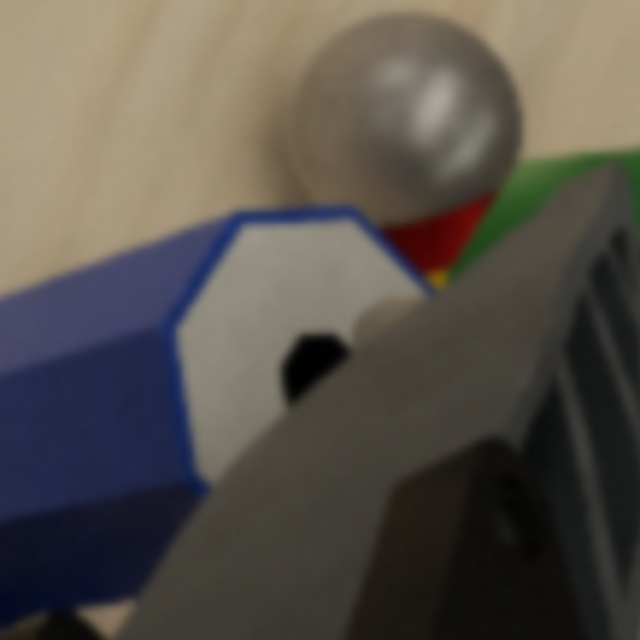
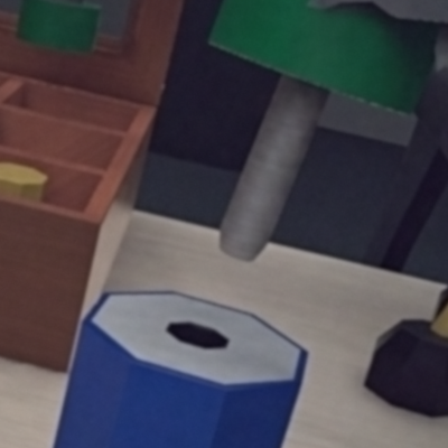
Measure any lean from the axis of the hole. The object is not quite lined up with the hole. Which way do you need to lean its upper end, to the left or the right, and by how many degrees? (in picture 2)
To the left, 7°
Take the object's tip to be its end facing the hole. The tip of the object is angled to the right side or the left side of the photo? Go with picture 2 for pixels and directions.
It is angled to the left side.
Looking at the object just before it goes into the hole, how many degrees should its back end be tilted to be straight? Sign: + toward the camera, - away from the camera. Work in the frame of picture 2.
+6°
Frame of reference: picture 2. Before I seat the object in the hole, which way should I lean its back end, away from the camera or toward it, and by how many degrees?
Toward the camera, by 6 degrees.
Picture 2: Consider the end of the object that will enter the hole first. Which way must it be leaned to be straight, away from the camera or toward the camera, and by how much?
Away from the camera, 6°
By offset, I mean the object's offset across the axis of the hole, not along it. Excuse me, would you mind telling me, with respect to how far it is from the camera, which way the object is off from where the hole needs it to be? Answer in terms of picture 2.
Too near the camera
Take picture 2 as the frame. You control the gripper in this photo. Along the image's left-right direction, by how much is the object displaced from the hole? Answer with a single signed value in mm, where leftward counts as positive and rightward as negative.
-2.4 mm
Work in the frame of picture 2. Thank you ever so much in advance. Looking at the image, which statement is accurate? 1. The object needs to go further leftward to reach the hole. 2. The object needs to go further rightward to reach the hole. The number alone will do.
1
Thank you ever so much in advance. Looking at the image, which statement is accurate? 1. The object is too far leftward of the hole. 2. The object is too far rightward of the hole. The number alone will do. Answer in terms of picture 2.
2
